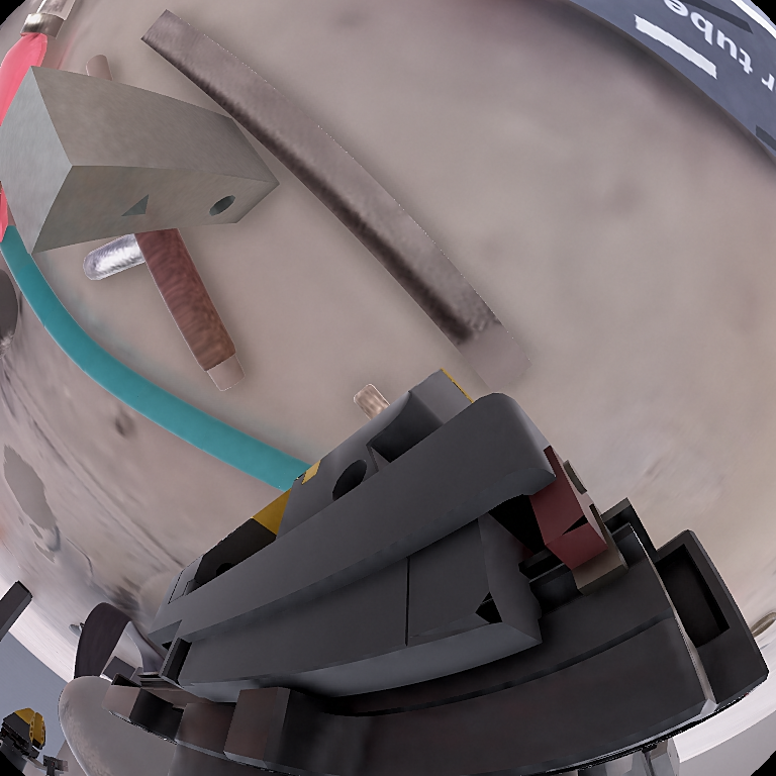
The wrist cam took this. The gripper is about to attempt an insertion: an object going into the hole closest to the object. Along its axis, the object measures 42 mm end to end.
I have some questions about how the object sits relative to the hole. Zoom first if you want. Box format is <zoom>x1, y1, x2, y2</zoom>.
<zoom>120, 140, 440, 460</zoom>
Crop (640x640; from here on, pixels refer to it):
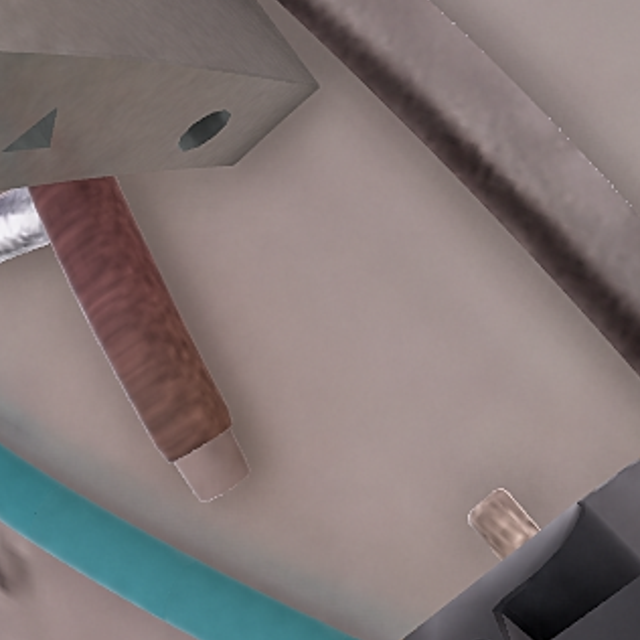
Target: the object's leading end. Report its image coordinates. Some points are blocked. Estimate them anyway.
[482, 500]
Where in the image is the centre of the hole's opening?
[204, 130]
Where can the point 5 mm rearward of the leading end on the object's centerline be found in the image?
[503, 524]
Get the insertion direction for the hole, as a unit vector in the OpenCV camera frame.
[-0.56, -0.78, -0.27]
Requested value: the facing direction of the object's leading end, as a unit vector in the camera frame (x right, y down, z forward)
[-0.65, -0.76, -0.04]
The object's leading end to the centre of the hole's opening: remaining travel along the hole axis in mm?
73 mm
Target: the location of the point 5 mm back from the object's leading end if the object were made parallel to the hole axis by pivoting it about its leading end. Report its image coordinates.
[500, 525]
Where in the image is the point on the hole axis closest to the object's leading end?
[475, 509]
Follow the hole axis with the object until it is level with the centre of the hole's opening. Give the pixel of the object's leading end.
[215, 127]
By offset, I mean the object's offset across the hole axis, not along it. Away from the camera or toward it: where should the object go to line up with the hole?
Toward it
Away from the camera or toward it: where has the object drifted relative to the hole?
Away from it
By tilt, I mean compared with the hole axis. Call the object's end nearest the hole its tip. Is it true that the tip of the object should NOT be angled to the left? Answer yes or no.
yes
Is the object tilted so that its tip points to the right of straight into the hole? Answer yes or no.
no
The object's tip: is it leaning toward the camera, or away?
away
